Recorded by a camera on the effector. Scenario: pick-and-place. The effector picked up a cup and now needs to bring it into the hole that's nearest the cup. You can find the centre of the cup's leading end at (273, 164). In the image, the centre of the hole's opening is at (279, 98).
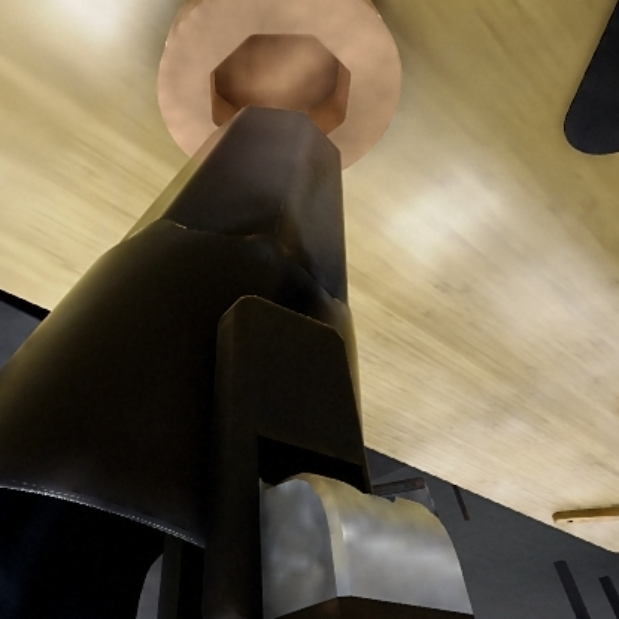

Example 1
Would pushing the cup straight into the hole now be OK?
Not yet. Tilt the cup's back end 13° to the right and 8° away from the viewer, pivoting on its leading end. Shift the cup 5.0 mm to the right and 15.0 mm toward the viewer. Then push it straight in.
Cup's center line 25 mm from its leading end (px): (260, 204)
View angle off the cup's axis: 34°
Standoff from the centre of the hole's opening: 23.5 mm
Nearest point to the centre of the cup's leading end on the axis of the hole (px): (283, 132)
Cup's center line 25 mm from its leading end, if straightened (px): (276, 211)
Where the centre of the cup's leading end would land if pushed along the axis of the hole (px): (270, 129)
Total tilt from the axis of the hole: 15°
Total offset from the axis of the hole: 15.8 mm
